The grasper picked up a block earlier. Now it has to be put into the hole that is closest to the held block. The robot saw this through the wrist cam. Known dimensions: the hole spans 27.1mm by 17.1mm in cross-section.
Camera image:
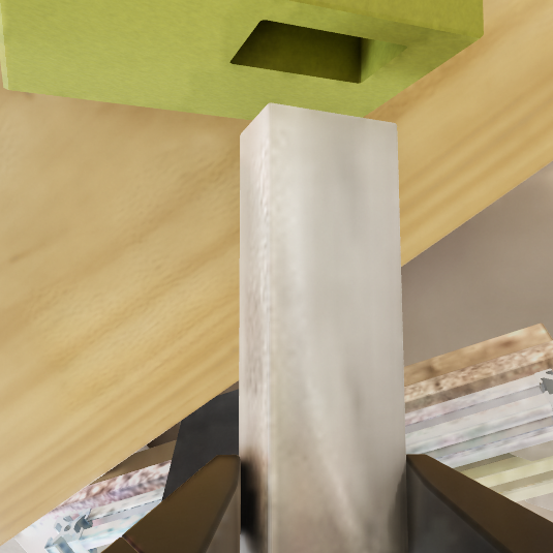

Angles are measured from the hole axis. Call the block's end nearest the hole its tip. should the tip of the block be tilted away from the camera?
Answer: no
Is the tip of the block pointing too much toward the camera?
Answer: No
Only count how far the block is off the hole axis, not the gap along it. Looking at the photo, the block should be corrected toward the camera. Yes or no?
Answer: Yes
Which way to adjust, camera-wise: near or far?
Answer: Near.
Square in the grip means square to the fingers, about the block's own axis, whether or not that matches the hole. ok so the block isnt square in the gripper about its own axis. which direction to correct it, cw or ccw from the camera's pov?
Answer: ccw
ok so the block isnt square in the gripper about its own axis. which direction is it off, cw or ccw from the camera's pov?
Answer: cw
